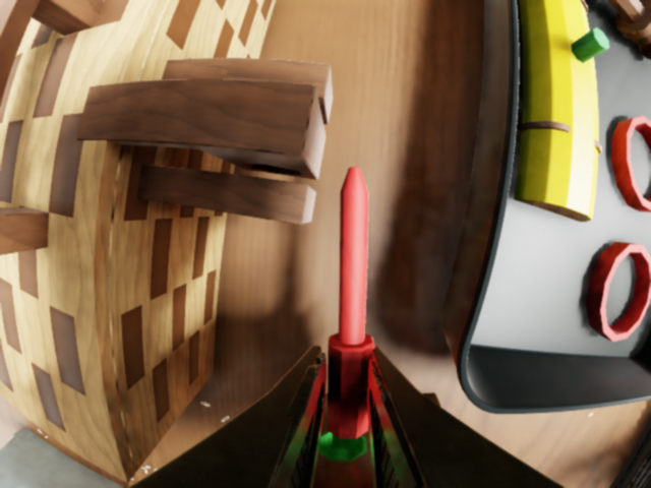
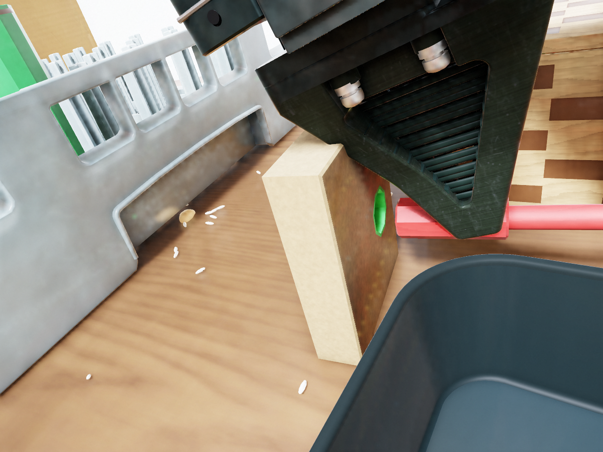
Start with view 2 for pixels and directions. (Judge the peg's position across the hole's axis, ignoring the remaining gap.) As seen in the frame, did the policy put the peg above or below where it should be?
Below
